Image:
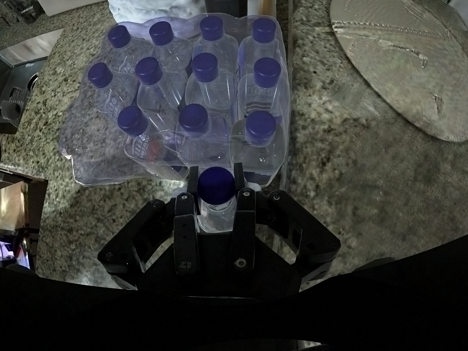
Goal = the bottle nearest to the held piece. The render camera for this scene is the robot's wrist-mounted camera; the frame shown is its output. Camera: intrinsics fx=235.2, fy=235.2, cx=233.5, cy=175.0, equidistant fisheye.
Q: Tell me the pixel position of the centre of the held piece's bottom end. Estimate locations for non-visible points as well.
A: [218, 187]

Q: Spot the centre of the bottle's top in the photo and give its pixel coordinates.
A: [216, 194]

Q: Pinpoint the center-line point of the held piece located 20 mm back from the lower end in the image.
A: [215, 185]

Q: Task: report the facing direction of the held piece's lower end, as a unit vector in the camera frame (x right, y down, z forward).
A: [0.03, 0.15, 0.99]

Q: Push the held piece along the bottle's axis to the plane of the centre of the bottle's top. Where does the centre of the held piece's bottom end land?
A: [218, 188]

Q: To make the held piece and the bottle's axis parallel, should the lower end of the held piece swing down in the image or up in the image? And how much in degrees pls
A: down, 3 degrees

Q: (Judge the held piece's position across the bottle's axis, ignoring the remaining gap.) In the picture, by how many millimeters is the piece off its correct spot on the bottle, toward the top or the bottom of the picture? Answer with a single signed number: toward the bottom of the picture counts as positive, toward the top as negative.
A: -4.9 mm

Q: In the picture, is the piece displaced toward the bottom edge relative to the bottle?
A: No

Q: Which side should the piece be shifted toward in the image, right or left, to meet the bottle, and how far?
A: Left, 1.9 mm

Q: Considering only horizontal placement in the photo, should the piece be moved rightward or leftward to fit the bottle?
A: It should be moved leftward.

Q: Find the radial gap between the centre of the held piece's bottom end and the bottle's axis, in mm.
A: 5.3 mm
